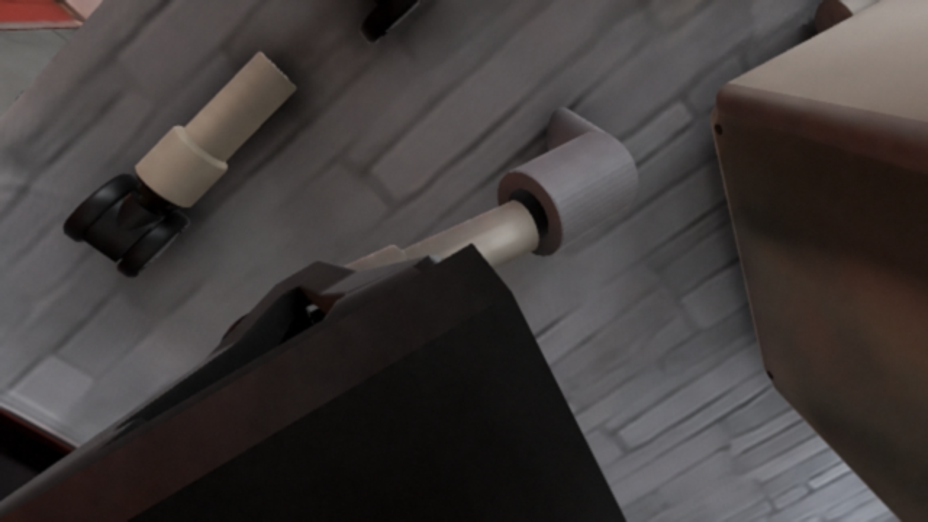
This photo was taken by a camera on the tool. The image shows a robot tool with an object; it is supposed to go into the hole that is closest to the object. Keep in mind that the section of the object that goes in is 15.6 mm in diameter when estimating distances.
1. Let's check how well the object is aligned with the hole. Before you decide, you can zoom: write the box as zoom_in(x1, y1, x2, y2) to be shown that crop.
zoom_in(430, 160, 580, 310)
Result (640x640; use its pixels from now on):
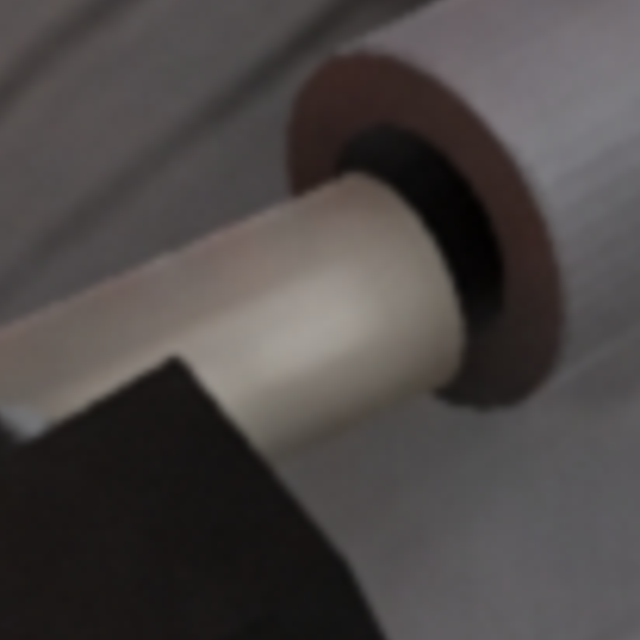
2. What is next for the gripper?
Tilt the object's rear end 5 deg toward the bottom of the picture and 10 deg nearer to the camera, pivoting on its leading end. Shift the object 2.0 mm toward the top of the picture and 1.6 mm nearer to the camera. Then push it straight in.
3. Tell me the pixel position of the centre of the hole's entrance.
(416, 236)
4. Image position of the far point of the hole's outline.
(359, 269)
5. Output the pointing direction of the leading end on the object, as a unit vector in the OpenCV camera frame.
[0.88, -0.41, 0.25]
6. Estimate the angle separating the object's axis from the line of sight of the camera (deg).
67 deg
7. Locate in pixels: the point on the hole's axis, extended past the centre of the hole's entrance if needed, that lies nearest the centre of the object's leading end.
(398, 246)
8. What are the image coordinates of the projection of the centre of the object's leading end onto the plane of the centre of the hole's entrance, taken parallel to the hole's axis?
(419, 268)
